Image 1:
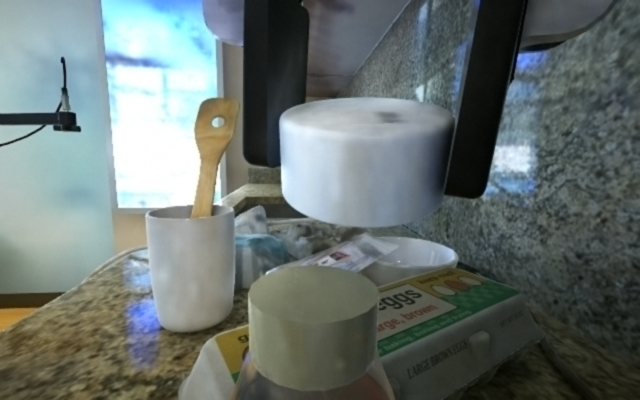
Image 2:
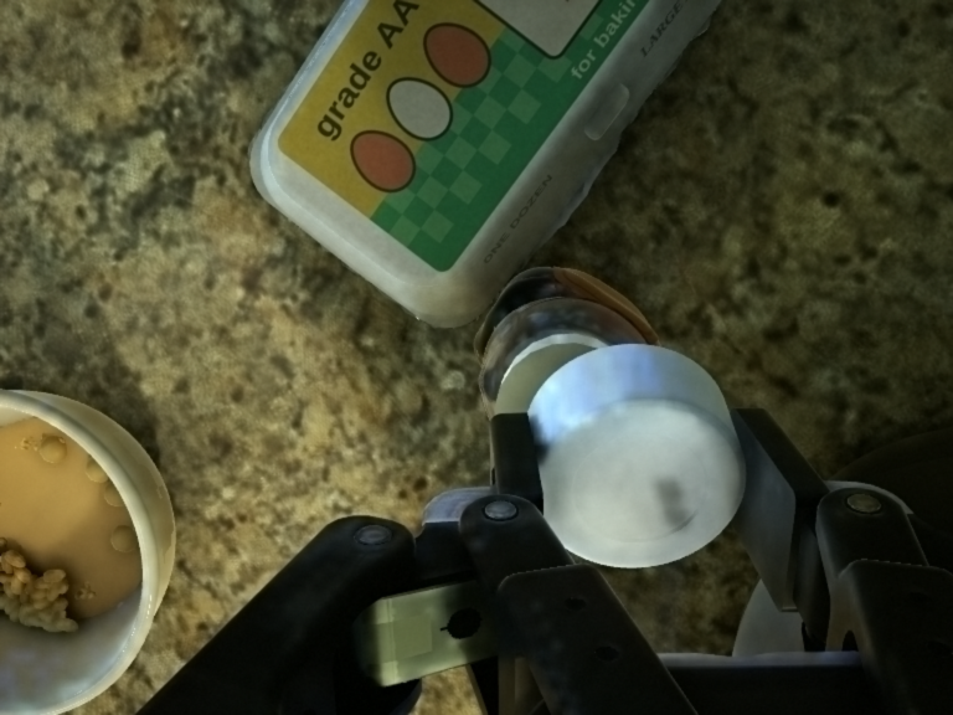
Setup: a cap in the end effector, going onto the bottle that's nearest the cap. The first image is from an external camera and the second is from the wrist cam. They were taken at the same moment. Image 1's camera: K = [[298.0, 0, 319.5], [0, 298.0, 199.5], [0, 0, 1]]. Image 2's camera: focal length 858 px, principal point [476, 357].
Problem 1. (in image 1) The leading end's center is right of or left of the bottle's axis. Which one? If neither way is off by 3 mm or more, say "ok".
right
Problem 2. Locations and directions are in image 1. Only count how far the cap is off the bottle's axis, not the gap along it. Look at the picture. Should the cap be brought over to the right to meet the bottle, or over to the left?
left
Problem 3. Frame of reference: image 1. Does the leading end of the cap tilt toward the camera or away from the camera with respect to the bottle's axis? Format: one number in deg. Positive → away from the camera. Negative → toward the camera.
20
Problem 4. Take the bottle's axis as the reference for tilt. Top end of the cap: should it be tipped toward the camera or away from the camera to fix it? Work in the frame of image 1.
away
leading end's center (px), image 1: [361, 185]
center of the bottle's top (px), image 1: [313, 288]
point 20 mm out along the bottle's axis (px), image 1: [314, 216]
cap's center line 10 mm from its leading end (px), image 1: [362, 148]
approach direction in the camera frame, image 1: [-0.01, 0.99, 0.14]
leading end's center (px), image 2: [625, 432]
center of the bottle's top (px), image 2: [567, 416]
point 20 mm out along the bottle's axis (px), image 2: [567, 438]
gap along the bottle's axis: 28.7 mm
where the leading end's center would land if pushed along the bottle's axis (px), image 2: [617, 402]
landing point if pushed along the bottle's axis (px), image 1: [357, 289]
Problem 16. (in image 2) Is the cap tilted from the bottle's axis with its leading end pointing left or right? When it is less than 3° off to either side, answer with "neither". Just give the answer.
left
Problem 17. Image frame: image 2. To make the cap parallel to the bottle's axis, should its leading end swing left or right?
right
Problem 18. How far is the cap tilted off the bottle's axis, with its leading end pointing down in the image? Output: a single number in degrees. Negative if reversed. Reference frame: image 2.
-20
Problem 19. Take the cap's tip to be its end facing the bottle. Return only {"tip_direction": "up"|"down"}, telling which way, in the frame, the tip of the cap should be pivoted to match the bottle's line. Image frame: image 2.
{"tip_direction": "down"}
